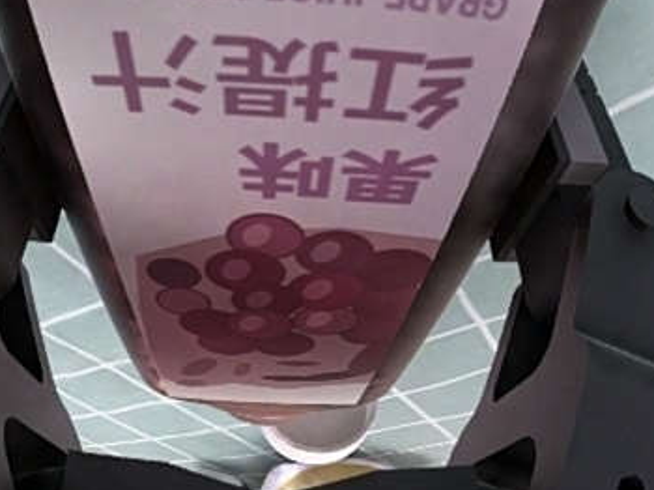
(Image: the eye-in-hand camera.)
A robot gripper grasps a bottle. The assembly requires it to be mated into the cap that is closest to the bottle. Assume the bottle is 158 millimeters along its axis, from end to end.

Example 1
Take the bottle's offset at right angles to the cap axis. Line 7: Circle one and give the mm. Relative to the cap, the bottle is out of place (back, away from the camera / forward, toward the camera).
Forward, toward the camera, 5 mm
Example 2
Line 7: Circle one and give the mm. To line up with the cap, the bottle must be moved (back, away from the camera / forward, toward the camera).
Back, away from the camera, 5 mm
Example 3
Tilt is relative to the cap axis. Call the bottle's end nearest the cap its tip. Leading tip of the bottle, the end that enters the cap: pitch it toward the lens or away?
Toward the lens
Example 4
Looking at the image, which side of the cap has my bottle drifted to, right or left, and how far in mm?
Left, 18 mm
